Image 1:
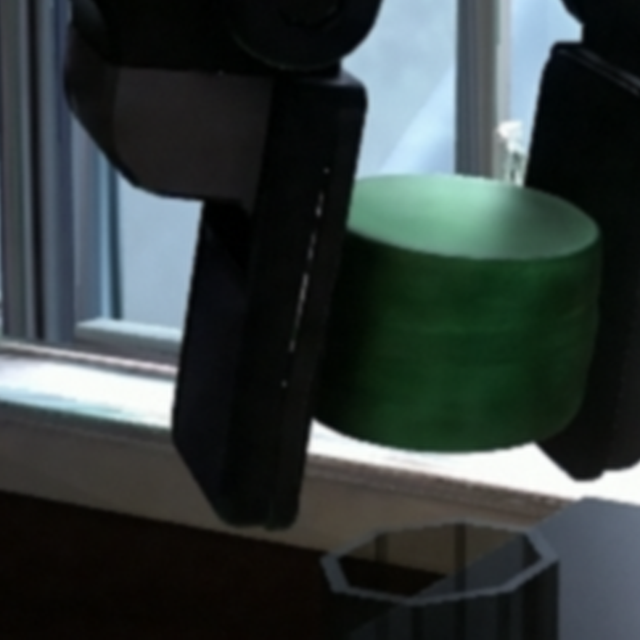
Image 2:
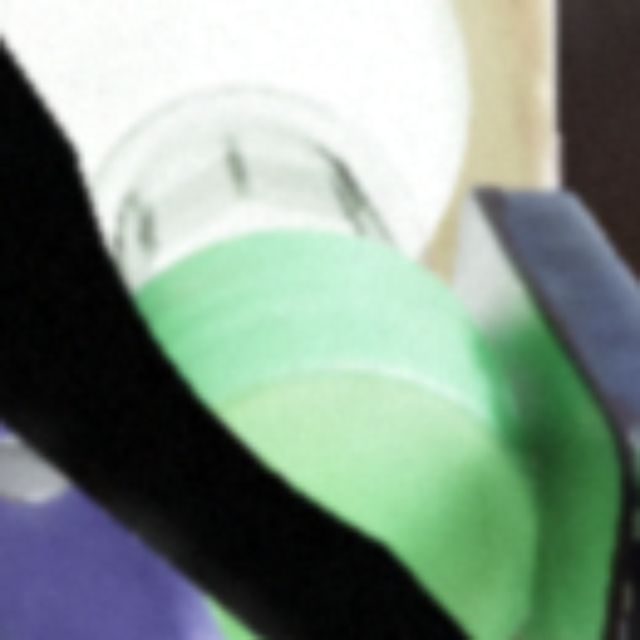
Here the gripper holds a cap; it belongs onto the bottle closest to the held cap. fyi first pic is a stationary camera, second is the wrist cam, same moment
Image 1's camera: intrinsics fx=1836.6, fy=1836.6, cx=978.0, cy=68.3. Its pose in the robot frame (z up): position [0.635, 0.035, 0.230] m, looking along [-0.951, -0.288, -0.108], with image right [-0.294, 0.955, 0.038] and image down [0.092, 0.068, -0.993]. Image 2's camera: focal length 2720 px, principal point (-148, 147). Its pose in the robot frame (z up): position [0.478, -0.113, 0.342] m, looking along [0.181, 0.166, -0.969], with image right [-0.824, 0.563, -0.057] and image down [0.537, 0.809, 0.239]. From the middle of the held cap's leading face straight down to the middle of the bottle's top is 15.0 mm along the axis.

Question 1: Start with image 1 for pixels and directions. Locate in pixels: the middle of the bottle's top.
(440, 558)
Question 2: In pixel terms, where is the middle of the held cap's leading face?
(436, 397)
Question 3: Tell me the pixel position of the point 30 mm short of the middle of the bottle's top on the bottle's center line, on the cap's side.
(442, 233)
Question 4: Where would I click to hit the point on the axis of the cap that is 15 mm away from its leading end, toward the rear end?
(457, 240)
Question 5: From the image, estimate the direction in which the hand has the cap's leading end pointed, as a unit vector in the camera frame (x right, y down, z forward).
[-0.18, 0.96, 0.20]
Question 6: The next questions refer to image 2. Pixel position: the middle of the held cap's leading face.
(283, 404)
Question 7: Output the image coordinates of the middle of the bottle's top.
(268, 331)
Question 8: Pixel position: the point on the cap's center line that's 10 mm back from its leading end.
(308, 487)
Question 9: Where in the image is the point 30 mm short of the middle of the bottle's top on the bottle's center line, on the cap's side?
(317, 493)
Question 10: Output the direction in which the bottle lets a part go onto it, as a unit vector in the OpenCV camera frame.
[0.06, -0.24, 0.97]
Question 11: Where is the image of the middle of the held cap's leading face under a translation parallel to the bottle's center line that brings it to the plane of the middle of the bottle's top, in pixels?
(262, 330)
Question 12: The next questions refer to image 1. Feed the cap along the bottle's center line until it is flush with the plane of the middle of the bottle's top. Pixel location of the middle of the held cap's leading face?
(435, 559)
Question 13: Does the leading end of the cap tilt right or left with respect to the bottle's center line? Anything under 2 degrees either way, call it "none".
left
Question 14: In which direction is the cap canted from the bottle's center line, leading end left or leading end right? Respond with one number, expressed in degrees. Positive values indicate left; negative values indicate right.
7
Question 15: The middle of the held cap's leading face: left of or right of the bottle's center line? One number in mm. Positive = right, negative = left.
-0.5
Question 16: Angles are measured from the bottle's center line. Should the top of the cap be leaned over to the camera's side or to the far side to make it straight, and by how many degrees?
To the far side, 8 degrees.
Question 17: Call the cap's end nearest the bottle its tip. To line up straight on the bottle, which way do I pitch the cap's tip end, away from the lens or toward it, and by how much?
Toward the lens, 8°
